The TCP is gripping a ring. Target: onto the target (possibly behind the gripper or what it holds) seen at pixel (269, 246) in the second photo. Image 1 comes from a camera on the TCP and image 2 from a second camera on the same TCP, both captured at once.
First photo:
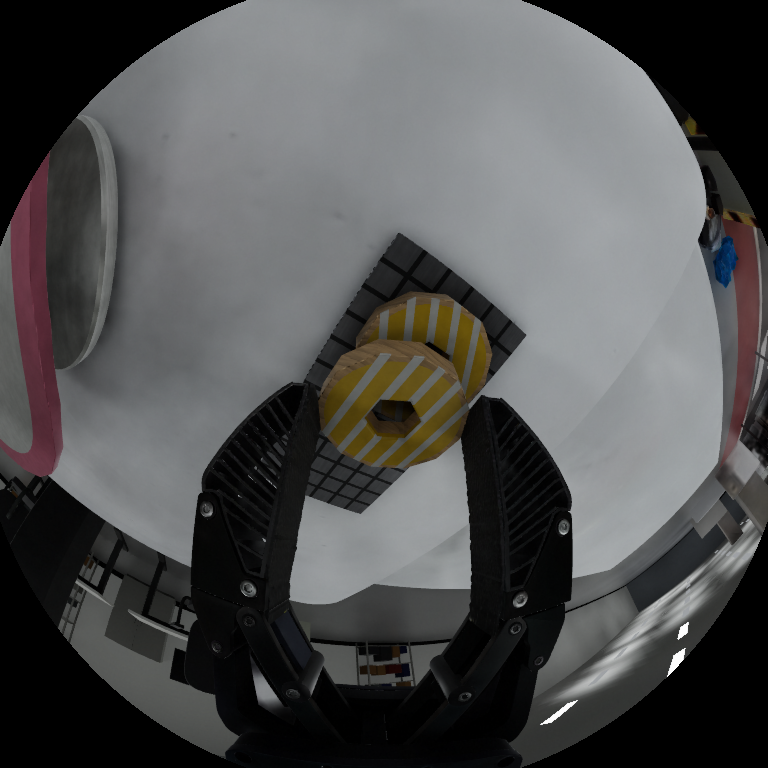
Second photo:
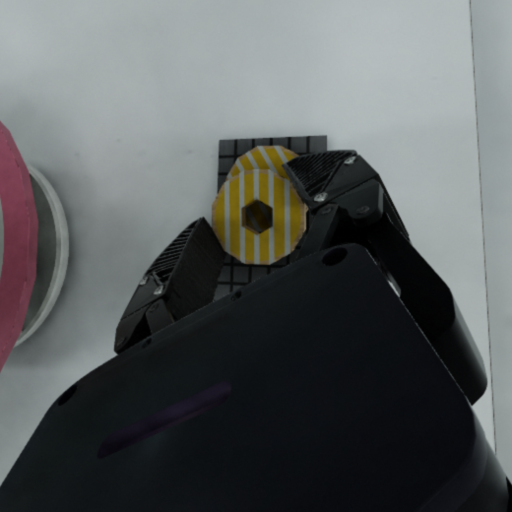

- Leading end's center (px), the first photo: [393, 402]
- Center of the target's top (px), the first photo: [373, 416]
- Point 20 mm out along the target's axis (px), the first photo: [376, 445]
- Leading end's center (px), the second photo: [260, 216]
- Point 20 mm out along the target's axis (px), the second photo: [264, 246]
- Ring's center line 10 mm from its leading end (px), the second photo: [256, 217]
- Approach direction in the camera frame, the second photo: [0.20, 0.11, 0.97]
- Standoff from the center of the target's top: 14.7 mm
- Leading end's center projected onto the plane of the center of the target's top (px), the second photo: [264, 218]
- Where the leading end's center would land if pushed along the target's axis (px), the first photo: [389, 384]

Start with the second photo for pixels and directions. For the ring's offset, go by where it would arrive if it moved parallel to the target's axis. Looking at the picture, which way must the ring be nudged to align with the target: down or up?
Down

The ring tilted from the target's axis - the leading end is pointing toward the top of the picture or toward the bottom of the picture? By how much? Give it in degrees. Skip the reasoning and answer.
8° up

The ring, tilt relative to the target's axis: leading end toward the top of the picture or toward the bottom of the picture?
Up

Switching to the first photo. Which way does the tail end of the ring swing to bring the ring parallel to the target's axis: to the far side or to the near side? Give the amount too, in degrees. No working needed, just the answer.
4° to the near side

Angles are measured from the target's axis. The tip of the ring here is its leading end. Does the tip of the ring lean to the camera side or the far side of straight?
It leans to the camera side, by 4°.

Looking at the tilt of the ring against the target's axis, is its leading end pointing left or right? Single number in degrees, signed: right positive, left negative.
7
